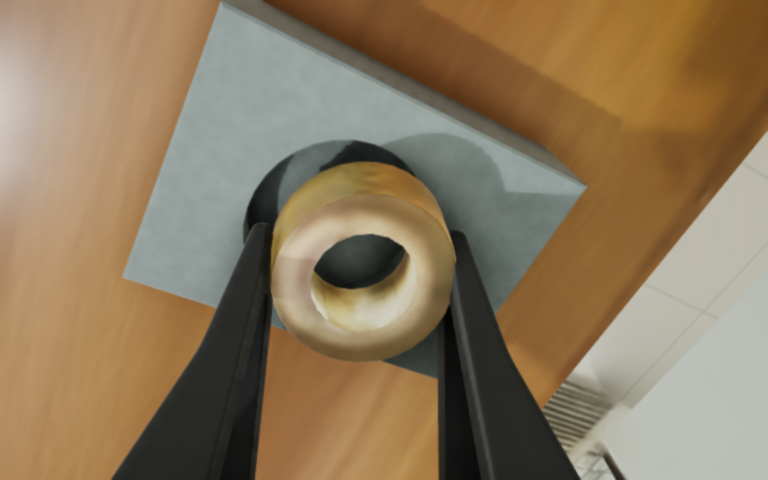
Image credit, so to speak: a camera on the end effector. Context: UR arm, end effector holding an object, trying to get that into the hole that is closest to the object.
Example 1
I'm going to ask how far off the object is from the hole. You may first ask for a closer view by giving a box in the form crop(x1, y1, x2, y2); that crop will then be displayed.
crop(170, 20, 610, 460)
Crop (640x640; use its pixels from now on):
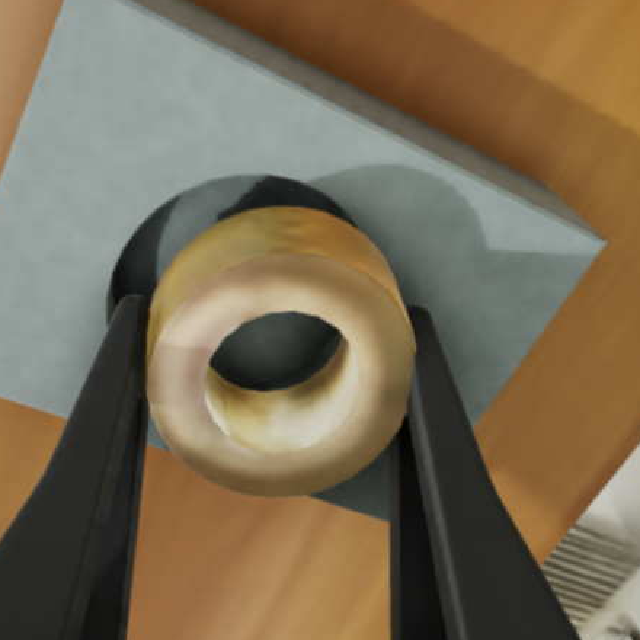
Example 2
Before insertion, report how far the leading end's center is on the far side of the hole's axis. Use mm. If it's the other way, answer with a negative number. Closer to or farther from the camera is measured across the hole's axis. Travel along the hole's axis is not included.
+3.3
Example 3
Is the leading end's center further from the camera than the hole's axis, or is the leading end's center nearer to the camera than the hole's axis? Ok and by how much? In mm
3.3 mm further
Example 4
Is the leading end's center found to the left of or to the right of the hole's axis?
Right
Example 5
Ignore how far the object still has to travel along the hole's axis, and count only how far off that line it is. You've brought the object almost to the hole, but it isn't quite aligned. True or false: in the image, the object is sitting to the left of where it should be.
False
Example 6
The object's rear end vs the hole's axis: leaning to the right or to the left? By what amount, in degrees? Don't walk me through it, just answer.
4° left
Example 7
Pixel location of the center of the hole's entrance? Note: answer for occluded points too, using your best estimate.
(240, 306)
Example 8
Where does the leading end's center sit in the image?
(271, 329)
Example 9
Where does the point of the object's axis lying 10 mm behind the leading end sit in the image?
(271, 359)
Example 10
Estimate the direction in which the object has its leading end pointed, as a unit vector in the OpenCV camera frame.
[-0.04, -0.49, 0.87]
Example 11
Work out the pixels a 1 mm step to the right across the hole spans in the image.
5.7
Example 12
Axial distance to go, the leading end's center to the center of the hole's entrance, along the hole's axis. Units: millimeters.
3.4 mm
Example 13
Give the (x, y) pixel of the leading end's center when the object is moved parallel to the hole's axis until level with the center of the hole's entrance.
(270, 319)
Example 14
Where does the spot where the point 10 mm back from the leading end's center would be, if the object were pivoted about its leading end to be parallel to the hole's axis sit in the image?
(276, 359)
